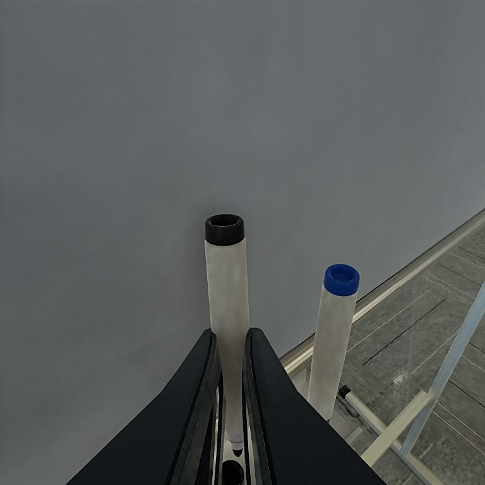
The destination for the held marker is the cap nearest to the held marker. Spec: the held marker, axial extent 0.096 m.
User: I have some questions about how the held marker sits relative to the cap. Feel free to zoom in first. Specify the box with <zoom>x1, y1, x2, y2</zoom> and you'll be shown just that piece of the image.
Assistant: <zoom>170, 355, 300, 485</zoom>
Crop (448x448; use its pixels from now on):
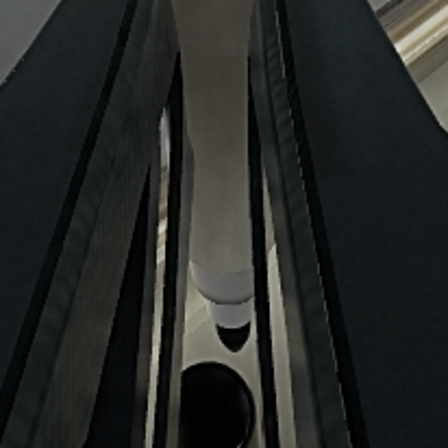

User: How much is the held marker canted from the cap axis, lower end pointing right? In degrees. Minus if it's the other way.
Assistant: -1

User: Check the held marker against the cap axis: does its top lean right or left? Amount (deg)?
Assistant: 1° right

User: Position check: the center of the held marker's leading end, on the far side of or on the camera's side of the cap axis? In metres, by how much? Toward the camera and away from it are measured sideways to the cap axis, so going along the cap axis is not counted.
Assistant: 0.0048 m to the far side

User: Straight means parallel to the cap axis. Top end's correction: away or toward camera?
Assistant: toward

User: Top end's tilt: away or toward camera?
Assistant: away
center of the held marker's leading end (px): [234, 346]
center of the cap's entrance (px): [206, 413]
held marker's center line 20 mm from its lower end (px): [227, 225]
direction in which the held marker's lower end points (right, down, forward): [0.03, 0.90, 0.44]
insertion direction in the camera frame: [0.03, 0.81, 0.58]
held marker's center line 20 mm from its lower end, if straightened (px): [227, 258]
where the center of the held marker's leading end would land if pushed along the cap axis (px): [235, 359]
